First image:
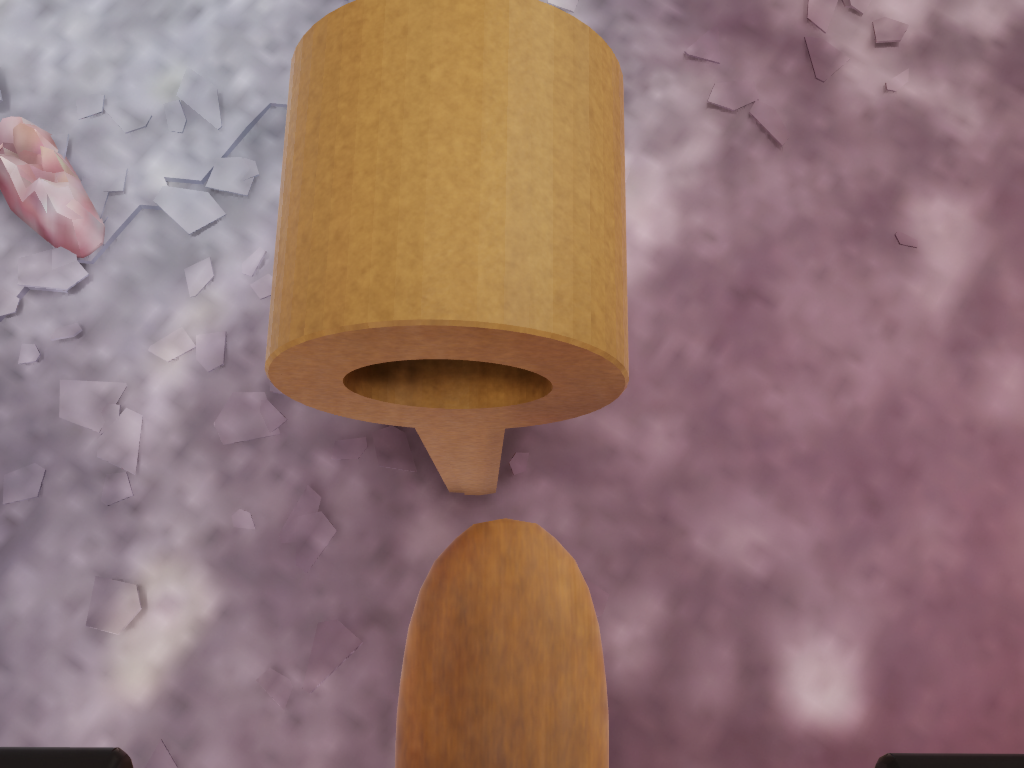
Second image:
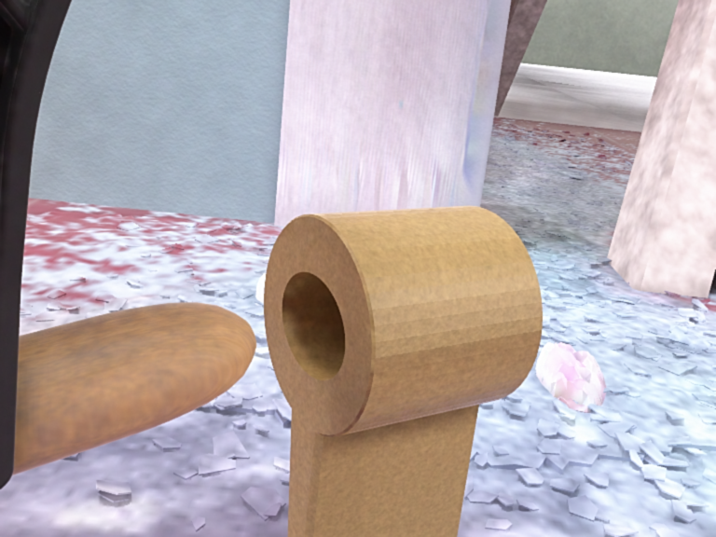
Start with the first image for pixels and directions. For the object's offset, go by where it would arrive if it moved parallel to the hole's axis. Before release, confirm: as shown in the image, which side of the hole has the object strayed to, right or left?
Right
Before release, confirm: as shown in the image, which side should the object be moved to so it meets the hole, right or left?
Left
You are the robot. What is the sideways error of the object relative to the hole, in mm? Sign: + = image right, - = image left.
+8.9 mm
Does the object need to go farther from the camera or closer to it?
Farther from the camera, by 4.1 mm.
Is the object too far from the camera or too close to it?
Too close to the camera, by 4.1 mm.
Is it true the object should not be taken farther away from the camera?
No
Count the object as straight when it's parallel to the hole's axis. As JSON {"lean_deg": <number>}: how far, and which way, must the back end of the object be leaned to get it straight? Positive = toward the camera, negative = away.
{"lean_deg": 9}
